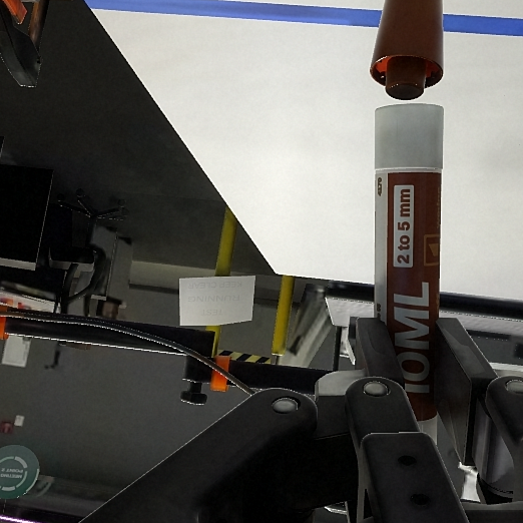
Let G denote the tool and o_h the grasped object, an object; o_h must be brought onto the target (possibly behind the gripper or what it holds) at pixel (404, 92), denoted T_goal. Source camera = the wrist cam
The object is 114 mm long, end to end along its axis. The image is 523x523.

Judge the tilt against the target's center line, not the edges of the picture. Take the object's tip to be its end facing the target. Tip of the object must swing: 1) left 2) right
2
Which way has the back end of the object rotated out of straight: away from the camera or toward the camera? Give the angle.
Away from the camera, 17°
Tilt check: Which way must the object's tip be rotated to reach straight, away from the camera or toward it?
The tip must be rotated 17° away from the camera.
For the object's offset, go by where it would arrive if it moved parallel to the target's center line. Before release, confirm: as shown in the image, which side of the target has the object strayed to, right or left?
Right
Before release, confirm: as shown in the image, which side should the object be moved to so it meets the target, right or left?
Left
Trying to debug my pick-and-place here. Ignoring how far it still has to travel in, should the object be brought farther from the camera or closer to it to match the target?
Closer
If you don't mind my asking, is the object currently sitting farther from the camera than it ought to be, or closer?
farther
